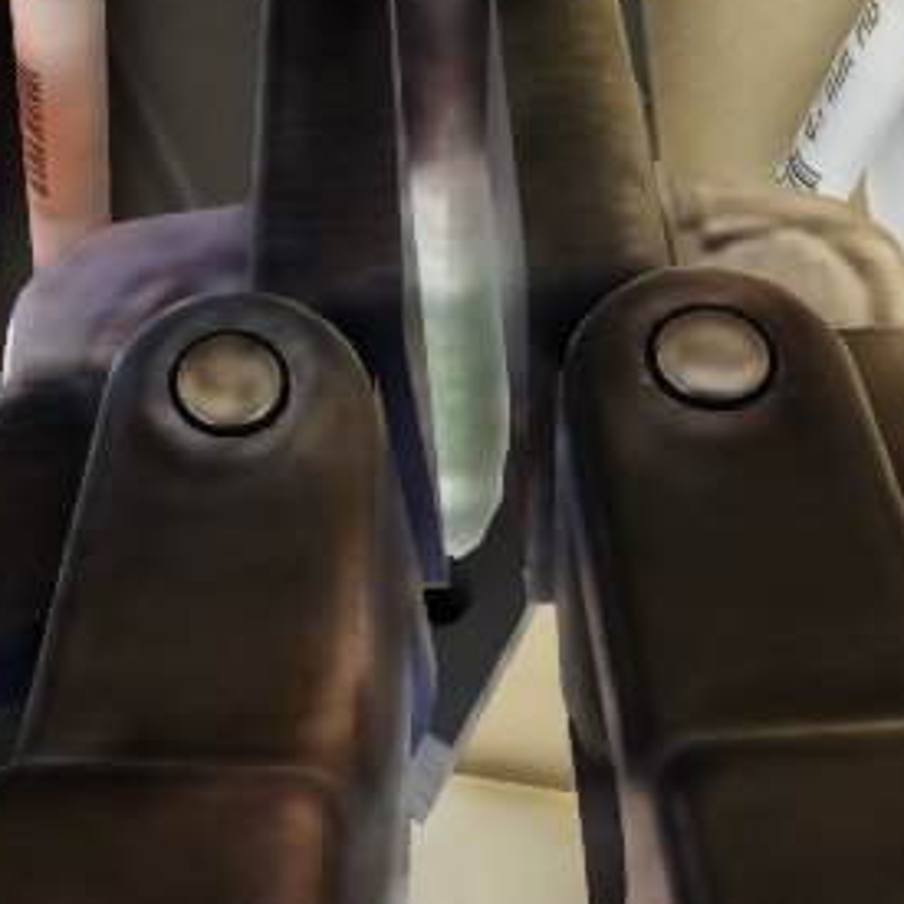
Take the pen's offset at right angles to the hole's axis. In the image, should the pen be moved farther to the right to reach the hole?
No

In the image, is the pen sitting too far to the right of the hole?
Yes

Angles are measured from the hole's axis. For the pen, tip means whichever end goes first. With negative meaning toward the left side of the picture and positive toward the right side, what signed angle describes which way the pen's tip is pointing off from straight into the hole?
+7°

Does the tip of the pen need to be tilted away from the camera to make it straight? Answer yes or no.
no

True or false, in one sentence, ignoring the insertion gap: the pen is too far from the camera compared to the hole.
False, it is not too far from the camera.

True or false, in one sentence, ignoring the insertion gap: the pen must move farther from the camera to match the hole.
True, it must move farther from the camera.

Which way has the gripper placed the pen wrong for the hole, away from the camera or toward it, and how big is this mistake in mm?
Toward the camera, 3 mm.
